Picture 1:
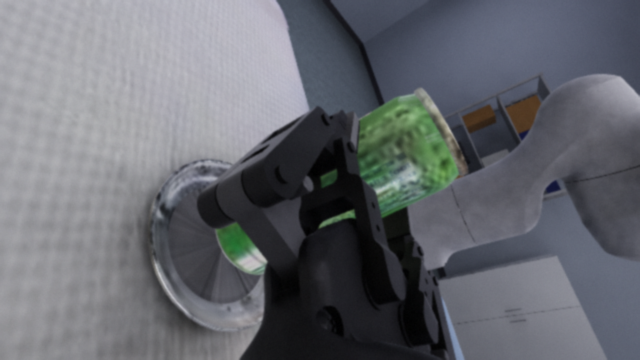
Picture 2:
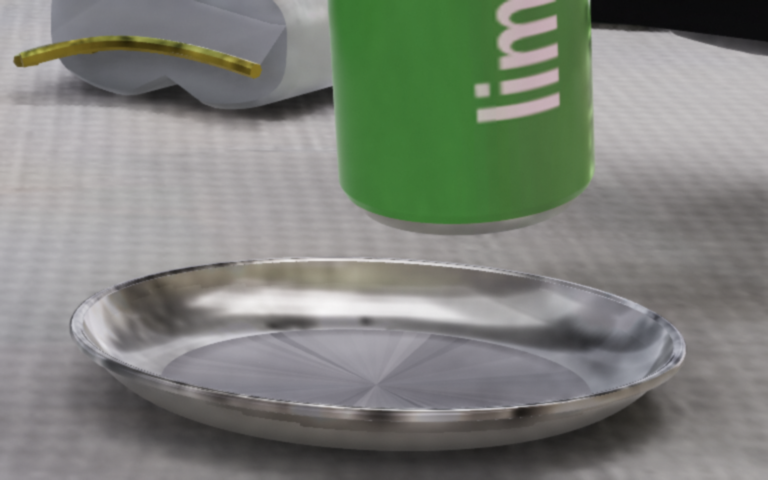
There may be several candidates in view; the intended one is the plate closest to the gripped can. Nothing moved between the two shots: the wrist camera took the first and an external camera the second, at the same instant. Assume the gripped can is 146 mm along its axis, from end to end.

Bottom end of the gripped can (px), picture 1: (241, 237)
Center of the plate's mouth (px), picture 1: (234, 237)
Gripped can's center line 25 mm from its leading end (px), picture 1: (269, 222)
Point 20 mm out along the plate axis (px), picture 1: (252, 229)
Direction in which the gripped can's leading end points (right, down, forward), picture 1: [-0.83, 0.46, 0.31]
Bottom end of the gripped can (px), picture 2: (467, 197)
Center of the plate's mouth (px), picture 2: (378, 326)
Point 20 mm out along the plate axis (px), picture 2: (382, 238)
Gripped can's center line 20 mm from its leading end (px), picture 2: (463, 111)
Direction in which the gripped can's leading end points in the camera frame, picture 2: [0.05, 0.93, 0.36]
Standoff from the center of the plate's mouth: 27.8 mm
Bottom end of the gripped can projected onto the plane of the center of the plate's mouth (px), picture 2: (461, 318)
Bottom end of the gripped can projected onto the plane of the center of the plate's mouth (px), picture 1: (215, 247)

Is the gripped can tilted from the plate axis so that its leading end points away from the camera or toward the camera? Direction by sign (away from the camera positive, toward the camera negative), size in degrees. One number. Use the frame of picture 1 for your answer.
-8

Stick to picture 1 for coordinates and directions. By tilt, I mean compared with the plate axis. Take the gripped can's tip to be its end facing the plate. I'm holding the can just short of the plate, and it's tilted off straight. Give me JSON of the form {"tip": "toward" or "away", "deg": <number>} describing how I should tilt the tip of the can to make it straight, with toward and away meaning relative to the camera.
{"tip": "away", "deg": 8}

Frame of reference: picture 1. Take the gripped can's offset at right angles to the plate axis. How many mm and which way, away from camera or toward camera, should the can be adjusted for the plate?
21.5 mm away from the camera.

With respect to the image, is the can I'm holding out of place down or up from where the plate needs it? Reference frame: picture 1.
down

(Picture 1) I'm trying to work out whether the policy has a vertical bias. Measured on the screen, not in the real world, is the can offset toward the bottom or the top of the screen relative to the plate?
Bottom

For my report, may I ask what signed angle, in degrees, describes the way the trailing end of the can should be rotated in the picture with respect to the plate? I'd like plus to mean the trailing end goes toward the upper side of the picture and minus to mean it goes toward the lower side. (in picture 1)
-5°

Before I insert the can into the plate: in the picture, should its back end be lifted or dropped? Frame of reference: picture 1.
Dropped

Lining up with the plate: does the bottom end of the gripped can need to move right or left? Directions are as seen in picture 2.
Left

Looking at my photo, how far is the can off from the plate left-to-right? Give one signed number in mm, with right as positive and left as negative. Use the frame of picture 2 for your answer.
+18.5 mm
